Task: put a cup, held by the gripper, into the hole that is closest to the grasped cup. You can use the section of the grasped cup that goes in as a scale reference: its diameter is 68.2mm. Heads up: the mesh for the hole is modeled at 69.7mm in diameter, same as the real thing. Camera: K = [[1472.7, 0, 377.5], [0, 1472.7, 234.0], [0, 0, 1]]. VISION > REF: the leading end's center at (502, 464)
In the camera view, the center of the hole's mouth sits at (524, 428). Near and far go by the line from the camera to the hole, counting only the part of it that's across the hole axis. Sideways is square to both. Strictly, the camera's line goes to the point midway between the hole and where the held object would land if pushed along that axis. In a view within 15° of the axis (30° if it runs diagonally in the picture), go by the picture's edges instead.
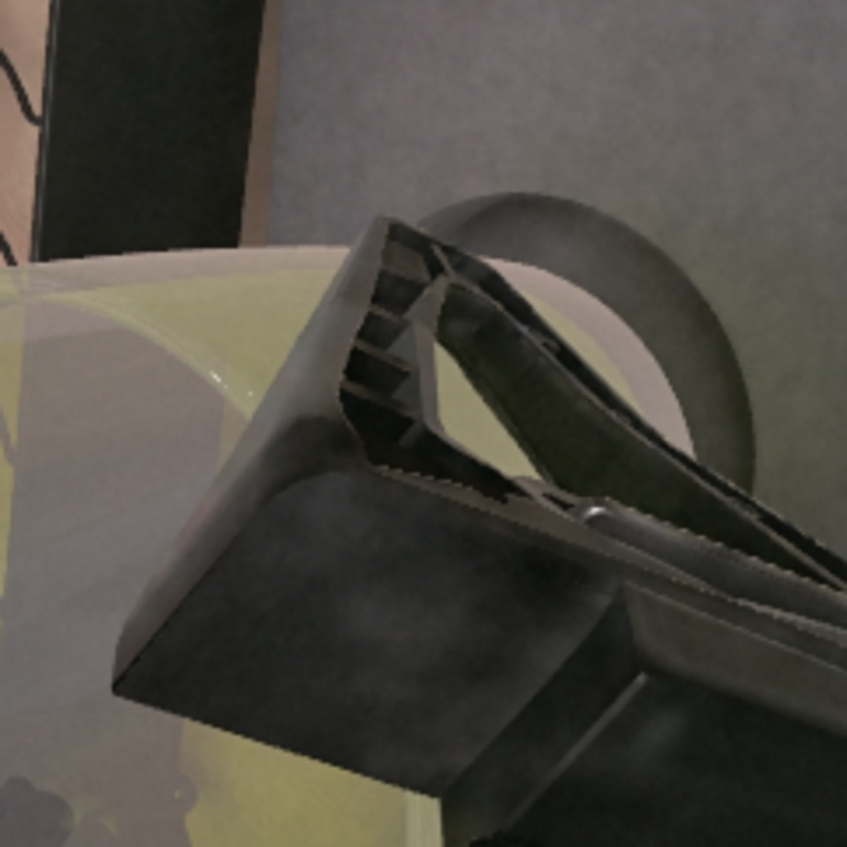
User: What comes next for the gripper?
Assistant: Shift the cup 3.3 mm up in the image and 3.8 mm towards the camera. Then push it straight in.
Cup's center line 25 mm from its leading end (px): (414, 511)
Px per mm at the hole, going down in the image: 6.9
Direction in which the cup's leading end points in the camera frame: [0.54, -0.12, 0.84]
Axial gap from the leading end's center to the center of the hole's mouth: 3.8 mm
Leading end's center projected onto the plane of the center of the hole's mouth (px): (514, 458)
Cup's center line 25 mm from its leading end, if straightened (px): (413, 507)
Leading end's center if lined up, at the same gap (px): (512, 433)
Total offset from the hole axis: 5.1 mm
